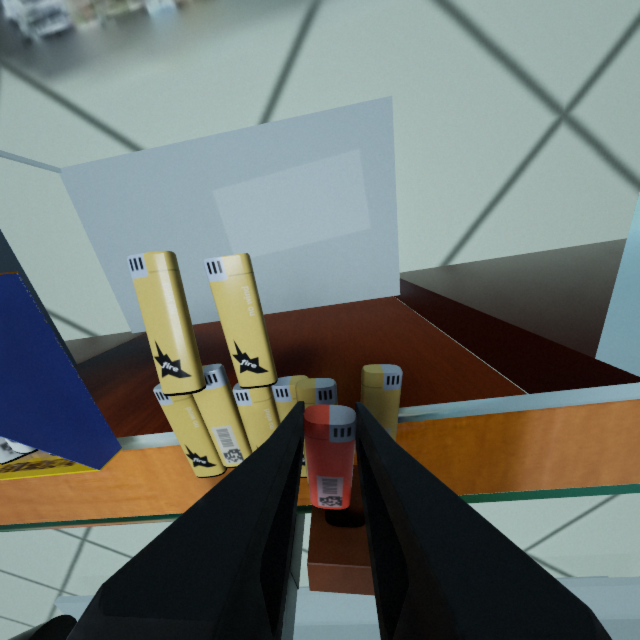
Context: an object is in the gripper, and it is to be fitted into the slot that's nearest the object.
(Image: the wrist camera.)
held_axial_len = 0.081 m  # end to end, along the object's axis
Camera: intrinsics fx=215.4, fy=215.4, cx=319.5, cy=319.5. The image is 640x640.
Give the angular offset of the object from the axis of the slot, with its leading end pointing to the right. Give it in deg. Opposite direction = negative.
-1

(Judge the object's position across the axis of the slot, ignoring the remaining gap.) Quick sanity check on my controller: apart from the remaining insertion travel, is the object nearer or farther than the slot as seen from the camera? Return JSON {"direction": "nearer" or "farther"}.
{"direction": "farther"}

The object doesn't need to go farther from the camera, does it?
No, it doesn't.

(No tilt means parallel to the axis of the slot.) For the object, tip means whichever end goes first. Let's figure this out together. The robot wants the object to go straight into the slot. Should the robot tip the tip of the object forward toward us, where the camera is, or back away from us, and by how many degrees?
Forward toward us, 10 degrees.

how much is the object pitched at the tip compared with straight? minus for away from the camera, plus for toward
-10°
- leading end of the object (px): (330, 499)
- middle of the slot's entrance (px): (345, 515)
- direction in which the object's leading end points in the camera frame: [0.03, 0.88, 0.48]
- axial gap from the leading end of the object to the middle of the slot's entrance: 10.0 mm
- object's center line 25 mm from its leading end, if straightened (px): (329, 470)
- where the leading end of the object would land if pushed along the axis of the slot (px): (330, 510)
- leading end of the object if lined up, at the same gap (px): (345, 504)
